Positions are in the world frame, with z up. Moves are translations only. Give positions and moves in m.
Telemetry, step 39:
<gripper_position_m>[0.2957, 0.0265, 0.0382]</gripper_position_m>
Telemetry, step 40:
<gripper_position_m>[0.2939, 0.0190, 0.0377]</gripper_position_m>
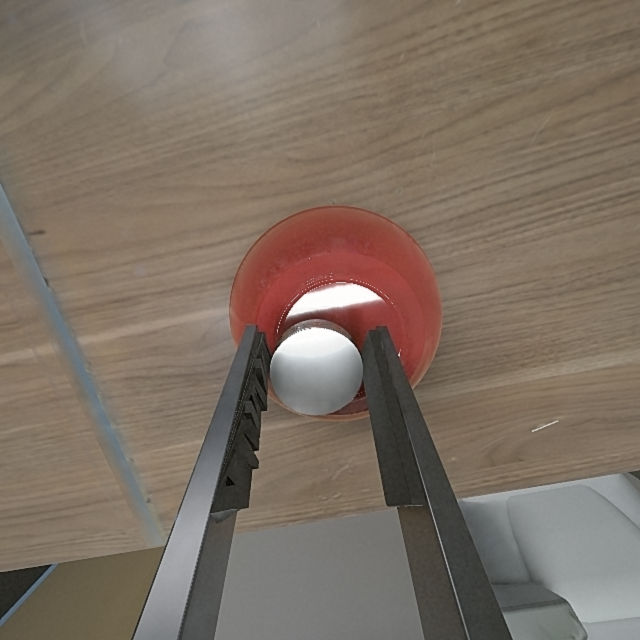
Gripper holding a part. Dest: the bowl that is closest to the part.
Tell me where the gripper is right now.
[0.2939, 0.0190, 0.0377]
